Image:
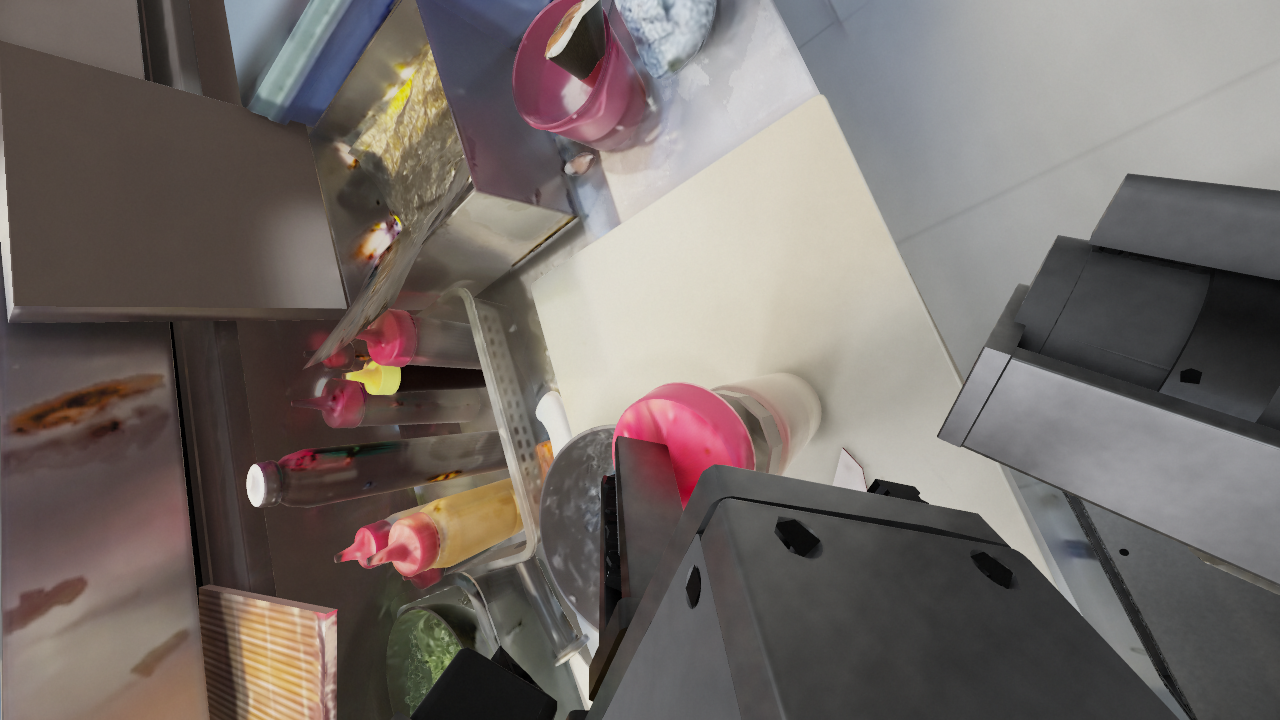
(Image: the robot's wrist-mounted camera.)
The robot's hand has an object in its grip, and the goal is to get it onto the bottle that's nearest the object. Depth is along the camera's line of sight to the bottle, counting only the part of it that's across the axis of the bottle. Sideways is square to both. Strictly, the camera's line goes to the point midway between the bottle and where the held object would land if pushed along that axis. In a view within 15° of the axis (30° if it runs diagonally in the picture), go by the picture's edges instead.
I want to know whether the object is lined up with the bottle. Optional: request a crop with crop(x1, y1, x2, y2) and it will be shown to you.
crop(590, 300, 880, 590)
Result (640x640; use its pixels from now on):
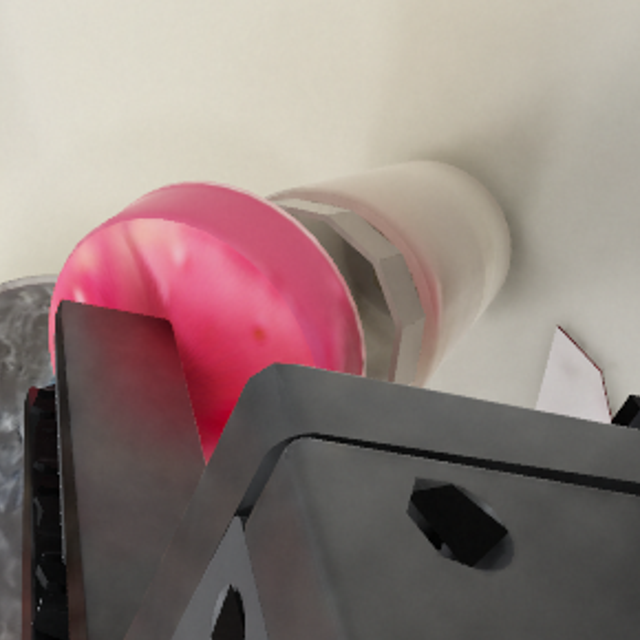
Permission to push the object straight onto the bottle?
No. Swing the object's tail end 10° toward the top of the picture and 9° toward the viewer, pivoting on its leading end. Move the object 3.4 mm toward the bottom of the picture. Then guide it straight on.
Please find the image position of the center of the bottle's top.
(277, 328)
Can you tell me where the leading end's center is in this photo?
(218, 331)
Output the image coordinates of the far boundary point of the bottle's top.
(175, 364)
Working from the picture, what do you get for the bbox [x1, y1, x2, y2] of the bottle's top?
[168, 203, 399, 453]
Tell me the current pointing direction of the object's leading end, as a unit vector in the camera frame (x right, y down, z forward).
[0.58, -0.20, 0.79]
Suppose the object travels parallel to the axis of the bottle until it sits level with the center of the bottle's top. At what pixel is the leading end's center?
(272, 313)
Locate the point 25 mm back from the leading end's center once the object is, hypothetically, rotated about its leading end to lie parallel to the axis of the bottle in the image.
(155, 353)
